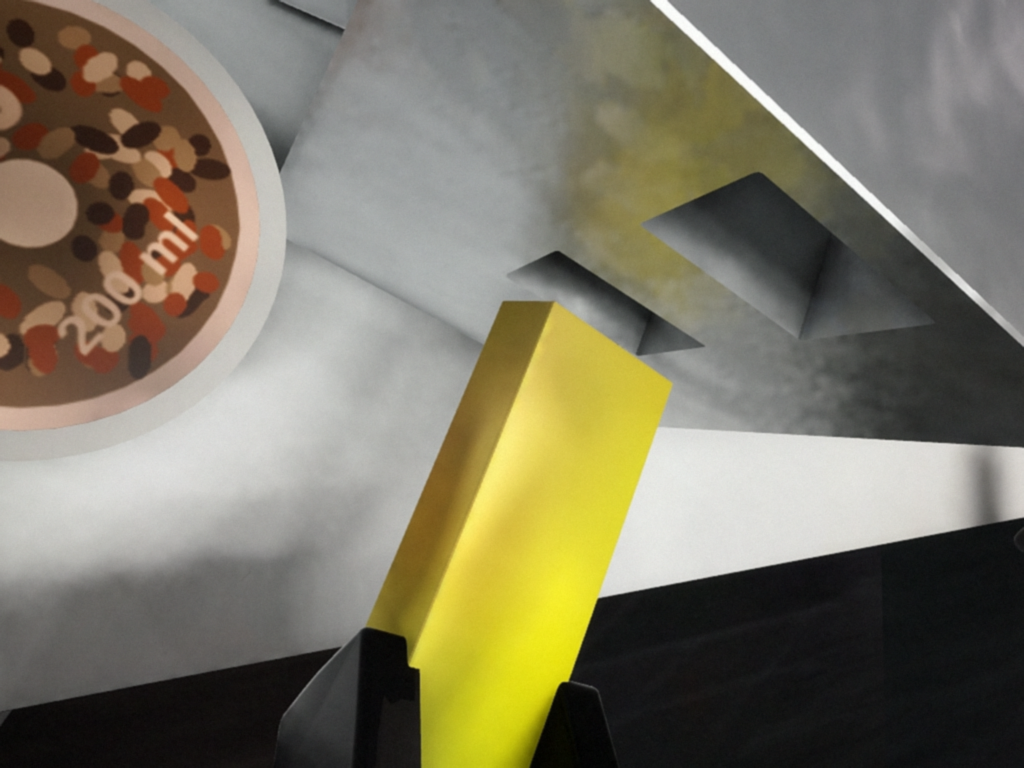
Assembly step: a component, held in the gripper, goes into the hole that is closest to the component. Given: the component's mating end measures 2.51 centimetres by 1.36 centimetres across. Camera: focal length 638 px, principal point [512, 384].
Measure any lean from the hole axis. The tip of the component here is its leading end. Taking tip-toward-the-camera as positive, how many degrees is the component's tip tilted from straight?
2 degrees

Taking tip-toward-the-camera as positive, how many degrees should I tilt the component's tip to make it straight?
-2 degrees
